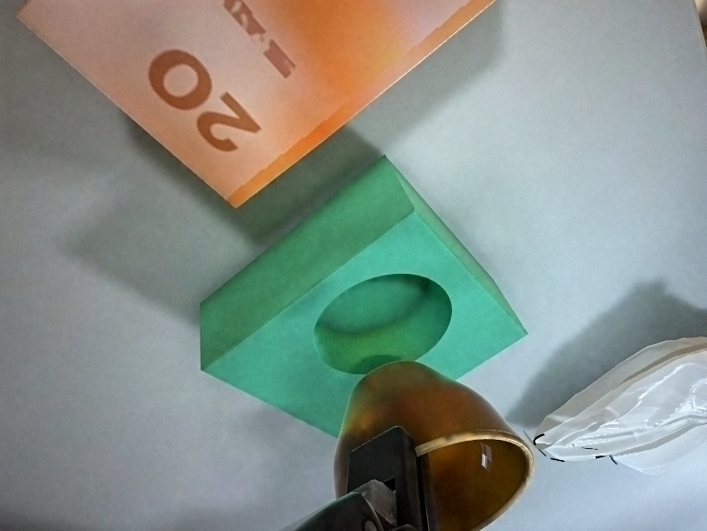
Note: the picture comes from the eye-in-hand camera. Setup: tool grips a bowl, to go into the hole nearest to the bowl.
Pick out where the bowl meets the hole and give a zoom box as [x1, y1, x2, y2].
[170, 131, 570, 531]
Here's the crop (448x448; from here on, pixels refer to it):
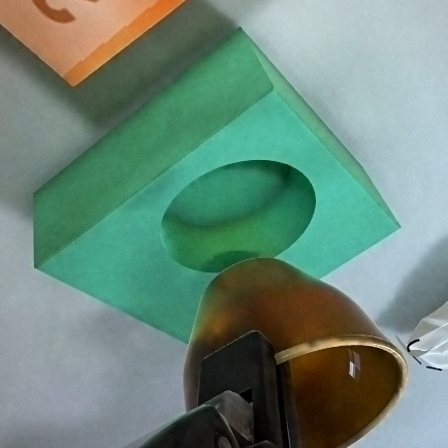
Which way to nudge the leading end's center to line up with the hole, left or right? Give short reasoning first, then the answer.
Leading end at [246, 290], hole at [239, 220]
Gap along the axis ≈ 33.5 mm
Pushed straight in, it lands at [224, 224]
Its miss has a component of 15.6 px left
Scale that way ≈ 2.41 px/mm
Offset = 15.6 / 2.41 = 6.5 mm
Final answer: right
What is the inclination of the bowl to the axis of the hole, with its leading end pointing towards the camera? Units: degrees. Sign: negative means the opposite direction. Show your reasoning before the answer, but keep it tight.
If it were straight, the bowl would be seen about 56° from end-on
It's seen about 54° from end-on
Its rear end leans 56 - 54 = 2° closer to the camera, so its leading end points farther from the camera
Final answer: -2
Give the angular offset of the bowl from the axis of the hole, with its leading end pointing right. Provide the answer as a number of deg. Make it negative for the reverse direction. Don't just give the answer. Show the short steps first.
Leading end at [246, 290]
50 mm back along its center line: [302, 414]
If it were straight, that would be at [291, 421]
The difference has a component of 13.3 px right
At about 3.24 px/mm, that's 13.3 / 3.24 = 4.1 mm
Its rear end leans asin(4.1 / 50) = 5° that way, so its leading end points left
Final answer: -5
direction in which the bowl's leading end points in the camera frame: [-0.29, -0.58, 0.76]
